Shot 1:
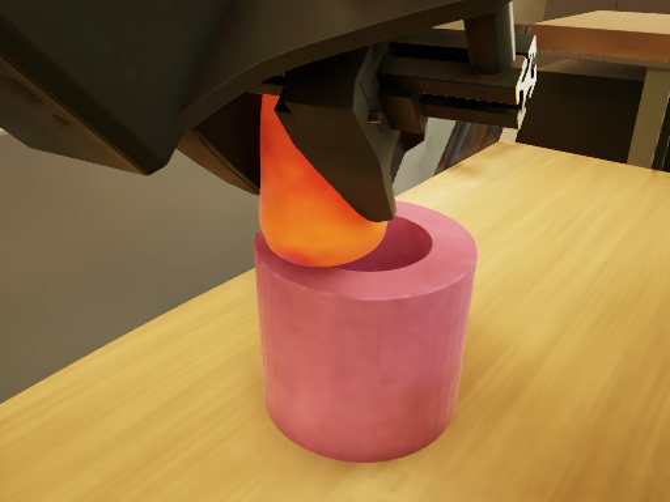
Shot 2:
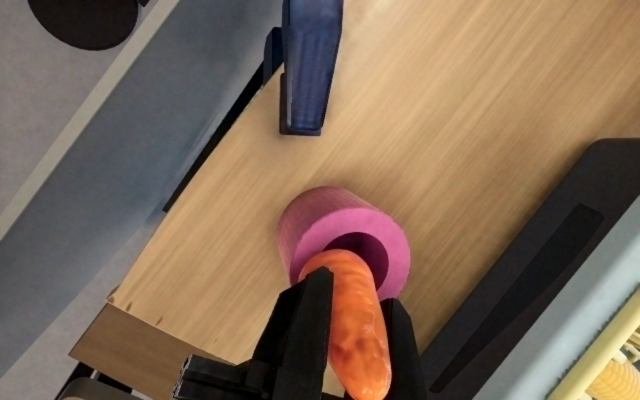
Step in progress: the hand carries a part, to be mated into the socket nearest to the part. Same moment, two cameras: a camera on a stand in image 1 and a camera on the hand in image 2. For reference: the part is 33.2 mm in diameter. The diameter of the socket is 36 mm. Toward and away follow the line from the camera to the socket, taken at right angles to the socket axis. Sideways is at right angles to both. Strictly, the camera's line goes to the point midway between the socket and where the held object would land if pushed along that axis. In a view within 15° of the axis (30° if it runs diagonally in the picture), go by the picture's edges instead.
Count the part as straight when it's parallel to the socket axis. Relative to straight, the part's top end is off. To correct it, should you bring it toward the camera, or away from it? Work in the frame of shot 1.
away
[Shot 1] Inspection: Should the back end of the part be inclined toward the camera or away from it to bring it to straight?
The back end should be inclined 9.6° away from the camera.
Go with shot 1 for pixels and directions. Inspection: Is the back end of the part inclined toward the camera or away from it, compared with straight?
The back end is inclined 9.6° toward the camera.
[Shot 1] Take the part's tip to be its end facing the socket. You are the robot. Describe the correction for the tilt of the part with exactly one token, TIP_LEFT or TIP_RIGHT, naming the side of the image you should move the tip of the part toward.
TIP_LEFT
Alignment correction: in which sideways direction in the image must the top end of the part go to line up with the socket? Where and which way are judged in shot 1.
Right
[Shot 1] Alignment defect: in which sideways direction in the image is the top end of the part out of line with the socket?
Left
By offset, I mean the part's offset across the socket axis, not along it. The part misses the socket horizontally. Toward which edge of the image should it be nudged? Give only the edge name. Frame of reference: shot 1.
right
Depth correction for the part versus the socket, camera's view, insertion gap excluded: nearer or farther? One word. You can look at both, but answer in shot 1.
farther
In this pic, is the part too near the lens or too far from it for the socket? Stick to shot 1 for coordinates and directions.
Too near
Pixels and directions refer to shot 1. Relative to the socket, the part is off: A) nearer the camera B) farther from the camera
A
